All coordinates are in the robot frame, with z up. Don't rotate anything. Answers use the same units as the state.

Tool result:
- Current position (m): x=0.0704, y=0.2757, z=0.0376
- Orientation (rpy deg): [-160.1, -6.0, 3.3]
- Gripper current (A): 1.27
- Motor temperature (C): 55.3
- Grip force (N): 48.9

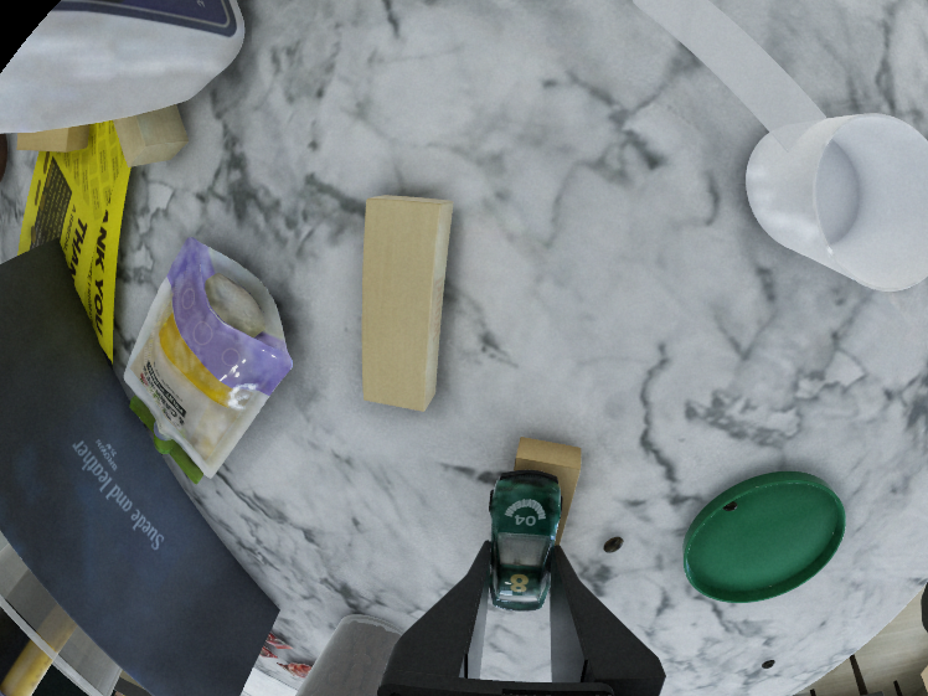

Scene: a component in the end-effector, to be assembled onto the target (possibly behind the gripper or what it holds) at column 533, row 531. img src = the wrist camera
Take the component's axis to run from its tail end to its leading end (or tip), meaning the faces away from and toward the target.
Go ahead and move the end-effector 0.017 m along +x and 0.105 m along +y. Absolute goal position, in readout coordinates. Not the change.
x=0.0874, y=0.3807, z=0.0376
